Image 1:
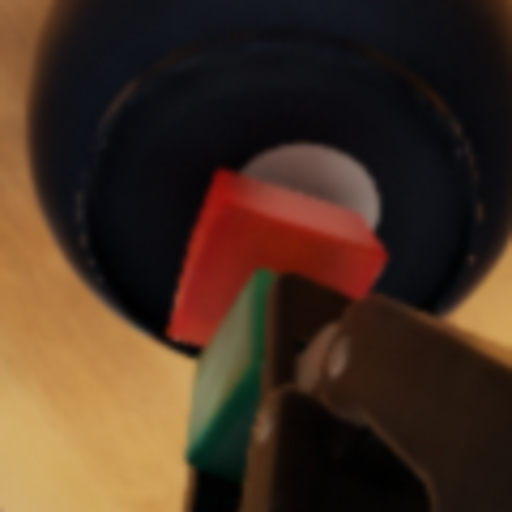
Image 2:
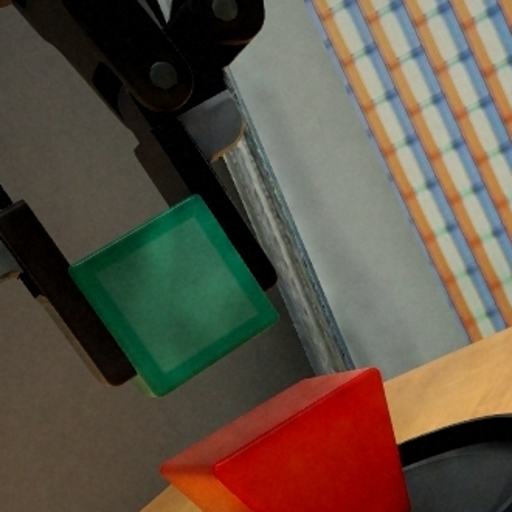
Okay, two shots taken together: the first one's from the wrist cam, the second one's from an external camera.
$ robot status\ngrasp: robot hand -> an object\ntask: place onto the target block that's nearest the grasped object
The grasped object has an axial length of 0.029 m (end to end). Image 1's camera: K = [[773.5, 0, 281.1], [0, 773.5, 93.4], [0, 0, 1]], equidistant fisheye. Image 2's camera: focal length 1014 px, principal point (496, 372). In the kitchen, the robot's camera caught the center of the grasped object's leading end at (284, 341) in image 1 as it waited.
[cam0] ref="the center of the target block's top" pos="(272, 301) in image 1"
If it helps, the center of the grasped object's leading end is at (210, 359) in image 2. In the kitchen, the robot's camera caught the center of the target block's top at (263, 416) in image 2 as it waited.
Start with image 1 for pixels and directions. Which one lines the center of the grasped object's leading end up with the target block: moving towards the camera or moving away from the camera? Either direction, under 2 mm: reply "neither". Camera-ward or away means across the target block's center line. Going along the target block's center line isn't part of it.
Away
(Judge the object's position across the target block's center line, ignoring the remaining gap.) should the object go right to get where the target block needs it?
no
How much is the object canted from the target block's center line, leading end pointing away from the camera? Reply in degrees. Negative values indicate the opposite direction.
4
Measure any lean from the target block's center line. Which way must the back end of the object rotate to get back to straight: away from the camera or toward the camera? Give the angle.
Away from the camera, 4°
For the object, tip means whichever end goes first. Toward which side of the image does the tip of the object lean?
Left
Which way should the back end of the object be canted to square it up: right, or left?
It should be canted left.
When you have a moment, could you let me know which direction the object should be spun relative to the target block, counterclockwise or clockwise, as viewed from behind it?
Counterclockwise
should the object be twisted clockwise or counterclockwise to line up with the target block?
counterclockwise
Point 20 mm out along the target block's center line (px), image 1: (270, 364)
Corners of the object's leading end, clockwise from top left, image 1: (258, 262), (379, 316), (308, 408), (193, 363)
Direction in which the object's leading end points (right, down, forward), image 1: [-0.02, -0.34, 0.94]
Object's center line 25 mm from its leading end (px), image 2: (138, 255)
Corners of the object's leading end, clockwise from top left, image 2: (141, 397), (253, 324), (283, 319), (159, 400)
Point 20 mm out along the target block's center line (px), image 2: (216, 332)
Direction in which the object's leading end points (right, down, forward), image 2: [0.50, 0.83, 0.25]
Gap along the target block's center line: 16 mm
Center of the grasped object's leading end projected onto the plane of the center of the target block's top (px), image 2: (247, 425)
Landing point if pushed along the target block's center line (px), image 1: (285, 293)
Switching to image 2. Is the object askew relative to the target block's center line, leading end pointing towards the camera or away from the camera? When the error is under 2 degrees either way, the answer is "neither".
neither
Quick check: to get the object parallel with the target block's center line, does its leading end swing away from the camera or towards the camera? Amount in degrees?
Towards, 1 degree
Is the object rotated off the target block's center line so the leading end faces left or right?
Right
